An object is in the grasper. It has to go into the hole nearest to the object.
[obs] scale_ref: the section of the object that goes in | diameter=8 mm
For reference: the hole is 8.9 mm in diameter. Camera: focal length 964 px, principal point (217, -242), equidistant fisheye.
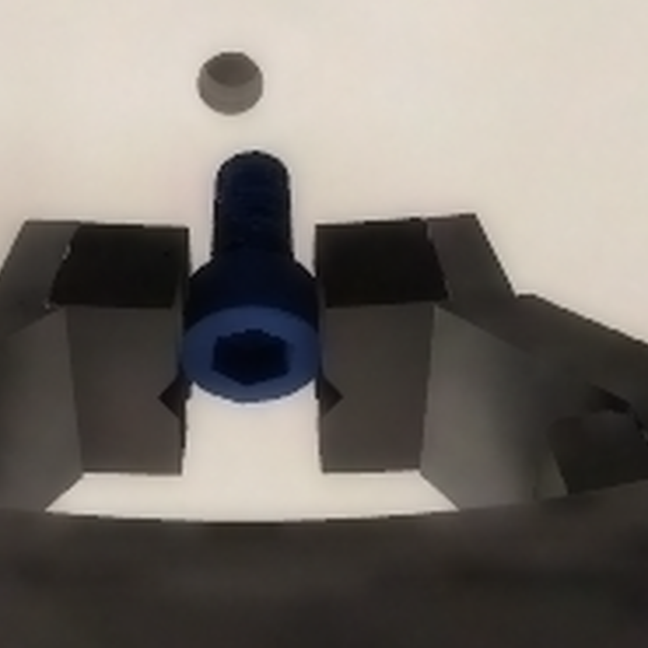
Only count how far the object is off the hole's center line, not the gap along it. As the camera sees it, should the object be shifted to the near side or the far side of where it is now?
the near side
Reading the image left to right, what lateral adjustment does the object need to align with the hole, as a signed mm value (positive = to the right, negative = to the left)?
-3 mm
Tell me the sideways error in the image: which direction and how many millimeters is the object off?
Right, 3 mm
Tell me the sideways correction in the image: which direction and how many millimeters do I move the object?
Left, 3 mm
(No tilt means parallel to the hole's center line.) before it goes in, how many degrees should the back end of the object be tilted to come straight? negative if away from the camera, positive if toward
+13°
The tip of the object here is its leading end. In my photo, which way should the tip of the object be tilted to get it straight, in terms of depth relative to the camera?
Away from the camera
